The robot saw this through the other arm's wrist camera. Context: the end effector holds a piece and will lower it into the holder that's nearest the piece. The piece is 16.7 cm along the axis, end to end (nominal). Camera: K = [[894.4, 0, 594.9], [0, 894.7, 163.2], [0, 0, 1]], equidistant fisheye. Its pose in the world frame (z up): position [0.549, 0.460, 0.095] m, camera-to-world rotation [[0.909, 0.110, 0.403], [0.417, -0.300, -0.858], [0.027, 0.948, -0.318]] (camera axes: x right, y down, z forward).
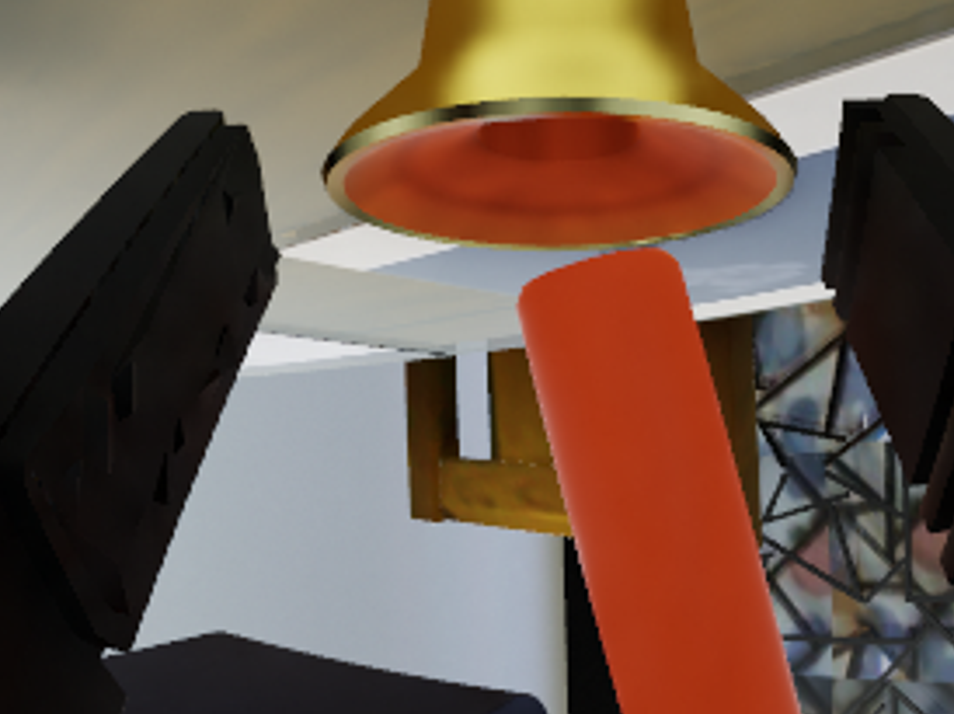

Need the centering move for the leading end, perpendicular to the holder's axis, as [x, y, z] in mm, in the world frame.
[-0.7, -4.1, 0.0]
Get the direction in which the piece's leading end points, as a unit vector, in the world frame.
[-0.20, -0.09, -0.98]
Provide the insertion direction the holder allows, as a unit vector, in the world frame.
[0.00, 0.00, -1.00]
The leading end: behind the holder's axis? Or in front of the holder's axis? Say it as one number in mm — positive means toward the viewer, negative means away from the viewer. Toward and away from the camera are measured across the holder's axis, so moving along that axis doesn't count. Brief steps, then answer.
Leading end at (594, 273), holder at (560, 198)
Gap along the axis ≈ 6.4 mm
Pushed straight in, it lands at (592, 184)
Its miss has a component of 14.0 px toward the viewer
Scale that way ≈ 4.01 px/mm
Offset = 14.0 / 4.01 = 3.5 mm
So: 3.5
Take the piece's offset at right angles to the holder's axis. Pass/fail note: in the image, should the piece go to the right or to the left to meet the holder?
To the left
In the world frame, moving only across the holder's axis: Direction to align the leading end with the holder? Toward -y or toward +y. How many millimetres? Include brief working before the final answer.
Move to the right ≈ -2.3 mm, along [0.91, 0.40, 0.00]
Move away from the viewer ≈ 3.5 mm, along [0.40, -0.91, 0.00]
y: -2.3 × 0.4 + 3.5 × -0.91 = -4.1 mm
So: 4.1 mm -y
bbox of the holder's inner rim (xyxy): [351, 124, 768, 246]
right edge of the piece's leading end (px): (676, 253)
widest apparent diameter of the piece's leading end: 169 px
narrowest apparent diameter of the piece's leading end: 33 px
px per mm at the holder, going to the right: 13.5
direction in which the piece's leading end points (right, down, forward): [-0.25, -0.92, 0.31]
